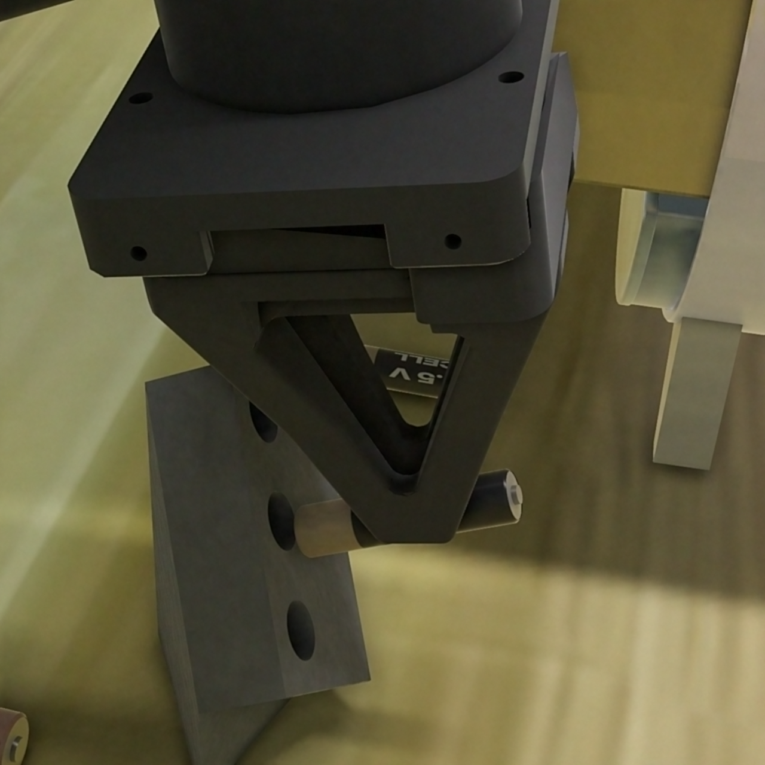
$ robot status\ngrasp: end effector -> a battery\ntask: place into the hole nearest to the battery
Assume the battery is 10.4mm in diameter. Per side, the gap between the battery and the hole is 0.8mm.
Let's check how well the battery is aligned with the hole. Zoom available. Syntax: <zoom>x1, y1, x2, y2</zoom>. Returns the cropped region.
<zoom>210, 440, 370, 600</zoom>
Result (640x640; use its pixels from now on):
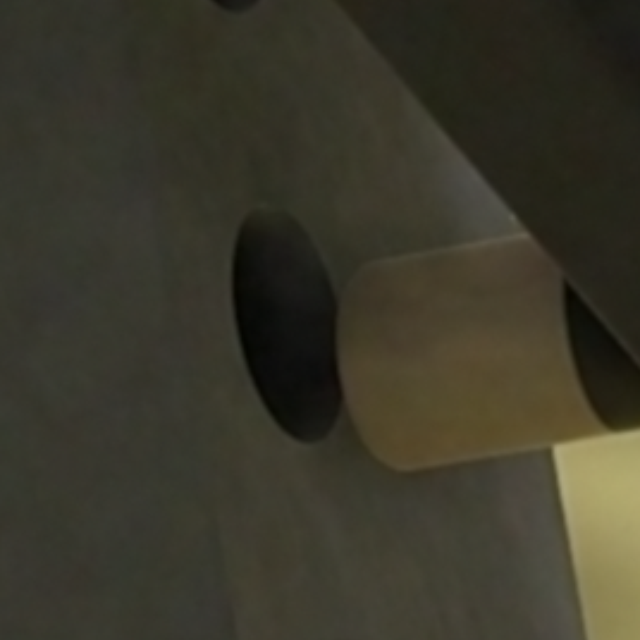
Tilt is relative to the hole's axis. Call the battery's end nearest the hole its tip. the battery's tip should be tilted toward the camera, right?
no
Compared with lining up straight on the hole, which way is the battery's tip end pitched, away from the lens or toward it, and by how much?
Toward the lens, 2°
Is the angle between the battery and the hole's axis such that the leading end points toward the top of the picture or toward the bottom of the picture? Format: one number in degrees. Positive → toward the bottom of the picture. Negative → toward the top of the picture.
-2
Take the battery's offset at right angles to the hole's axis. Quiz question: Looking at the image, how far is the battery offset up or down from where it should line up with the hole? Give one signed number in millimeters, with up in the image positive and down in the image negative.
-3.0 mm
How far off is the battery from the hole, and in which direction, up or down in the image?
3.0 mm down
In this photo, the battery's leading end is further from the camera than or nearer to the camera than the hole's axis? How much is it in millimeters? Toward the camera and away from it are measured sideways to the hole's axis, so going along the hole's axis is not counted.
further, 1.9 mm
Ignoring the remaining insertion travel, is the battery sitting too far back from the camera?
Yes.
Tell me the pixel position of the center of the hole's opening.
[289, 323]
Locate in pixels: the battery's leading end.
[376, 368]
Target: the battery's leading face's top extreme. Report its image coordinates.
[358, 263]
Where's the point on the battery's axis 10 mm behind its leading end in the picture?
[563, 335]
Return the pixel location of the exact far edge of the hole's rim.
[339, 313]
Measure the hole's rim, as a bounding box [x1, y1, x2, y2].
[231, 204, 345, 443]
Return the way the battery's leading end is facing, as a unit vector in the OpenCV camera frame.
[-0.93, 0.19, 0.33]
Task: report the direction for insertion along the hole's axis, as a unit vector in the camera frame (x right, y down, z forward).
[-0.91, 0.23, 0.36]
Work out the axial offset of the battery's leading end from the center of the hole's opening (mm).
3.2 mm
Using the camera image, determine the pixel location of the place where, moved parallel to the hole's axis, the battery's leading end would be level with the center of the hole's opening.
[318, 380]
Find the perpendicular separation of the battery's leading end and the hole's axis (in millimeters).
3.6 mm
